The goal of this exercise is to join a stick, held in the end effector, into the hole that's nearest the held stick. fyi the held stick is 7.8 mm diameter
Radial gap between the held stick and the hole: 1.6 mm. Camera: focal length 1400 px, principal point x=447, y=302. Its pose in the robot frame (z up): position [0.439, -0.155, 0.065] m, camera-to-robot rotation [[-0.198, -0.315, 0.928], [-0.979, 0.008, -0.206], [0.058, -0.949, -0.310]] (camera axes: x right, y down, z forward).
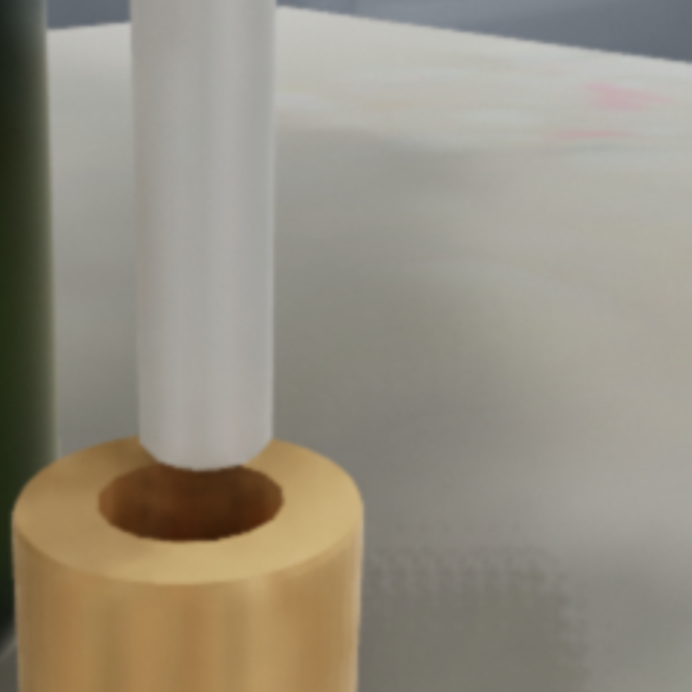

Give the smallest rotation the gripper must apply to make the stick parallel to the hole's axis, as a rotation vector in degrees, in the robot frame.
[1, 0, 0]
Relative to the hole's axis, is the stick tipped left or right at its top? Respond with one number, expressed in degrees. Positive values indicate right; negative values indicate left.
-1
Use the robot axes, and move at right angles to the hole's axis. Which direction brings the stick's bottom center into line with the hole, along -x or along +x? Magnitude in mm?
-x, 1.6 mm
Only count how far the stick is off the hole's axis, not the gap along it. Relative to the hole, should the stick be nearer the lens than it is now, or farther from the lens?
Nearer
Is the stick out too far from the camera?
Yes
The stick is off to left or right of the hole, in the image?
Right
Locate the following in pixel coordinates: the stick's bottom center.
x=205, y=446
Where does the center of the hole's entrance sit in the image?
x=191, y=498
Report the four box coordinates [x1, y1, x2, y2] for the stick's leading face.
[139, 421, 271, 474]
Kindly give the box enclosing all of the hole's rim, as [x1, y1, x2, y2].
[97, 460, 284, 542]
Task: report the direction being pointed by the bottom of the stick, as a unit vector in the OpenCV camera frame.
[-0.05, 0.95, 0.31]
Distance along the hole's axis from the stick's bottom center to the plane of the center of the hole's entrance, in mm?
2.7 mm
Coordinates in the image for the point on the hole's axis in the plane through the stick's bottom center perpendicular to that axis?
x=191, y=457
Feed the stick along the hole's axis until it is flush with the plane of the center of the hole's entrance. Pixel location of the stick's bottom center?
x=205, y=486
